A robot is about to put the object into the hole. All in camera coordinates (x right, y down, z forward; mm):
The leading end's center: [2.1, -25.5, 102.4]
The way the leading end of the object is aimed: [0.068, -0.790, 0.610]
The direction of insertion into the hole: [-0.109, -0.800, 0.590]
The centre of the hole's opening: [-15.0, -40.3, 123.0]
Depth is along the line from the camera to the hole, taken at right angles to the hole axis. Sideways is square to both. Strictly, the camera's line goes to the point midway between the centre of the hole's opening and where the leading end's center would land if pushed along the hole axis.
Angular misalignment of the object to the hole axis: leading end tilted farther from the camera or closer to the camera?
Farther

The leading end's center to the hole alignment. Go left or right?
Left

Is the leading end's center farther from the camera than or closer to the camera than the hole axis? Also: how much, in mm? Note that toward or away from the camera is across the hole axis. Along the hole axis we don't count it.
7.1 mm closer

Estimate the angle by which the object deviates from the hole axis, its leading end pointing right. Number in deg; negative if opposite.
+10
